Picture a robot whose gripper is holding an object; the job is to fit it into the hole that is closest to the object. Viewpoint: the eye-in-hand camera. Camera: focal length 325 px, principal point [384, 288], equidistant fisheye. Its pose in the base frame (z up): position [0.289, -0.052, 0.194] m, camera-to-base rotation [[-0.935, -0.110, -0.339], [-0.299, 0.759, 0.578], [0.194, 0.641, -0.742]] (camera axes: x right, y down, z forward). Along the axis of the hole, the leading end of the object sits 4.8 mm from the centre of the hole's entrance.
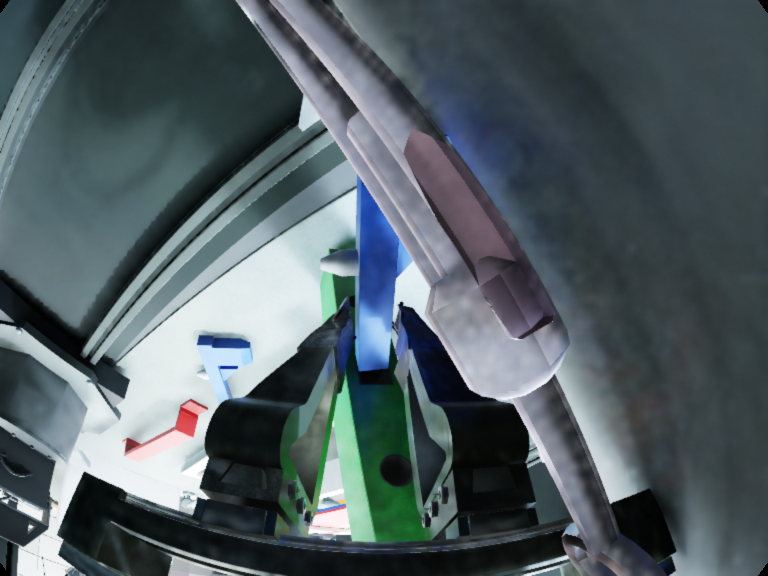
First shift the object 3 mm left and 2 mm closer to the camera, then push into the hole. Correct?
Not yet. That move goes the wrong way. Tilt the object's rear end 15° right, pivoting on its leading end. Move the object 3 mm right and 2 mm closer to the camera. Then push it straight in.

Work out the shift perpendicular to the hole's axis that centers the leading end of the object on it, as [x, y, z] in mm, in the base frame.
[-2.3, 0.0, 3.1]

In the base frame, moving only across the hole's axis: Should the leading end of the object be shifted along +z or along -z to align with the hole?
+z

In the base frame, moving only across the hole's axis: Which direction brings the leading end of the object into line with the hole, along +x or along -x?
-x

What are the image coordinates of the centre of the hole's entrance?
[374, 372]

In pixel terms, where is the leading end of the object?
[371, 361]

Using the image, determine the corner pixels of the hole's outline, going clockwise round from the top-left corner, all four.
[356, 360], [386, 361], [392, 383], [361, 383]

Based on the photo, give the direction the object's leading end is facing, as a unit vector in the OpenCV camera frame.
[-0.05, 0.84, 0.55]

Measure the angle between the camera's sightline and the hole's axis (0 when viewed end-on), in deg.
40

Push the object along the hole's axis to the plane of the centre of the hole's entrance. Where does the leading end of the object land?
[368, 367]
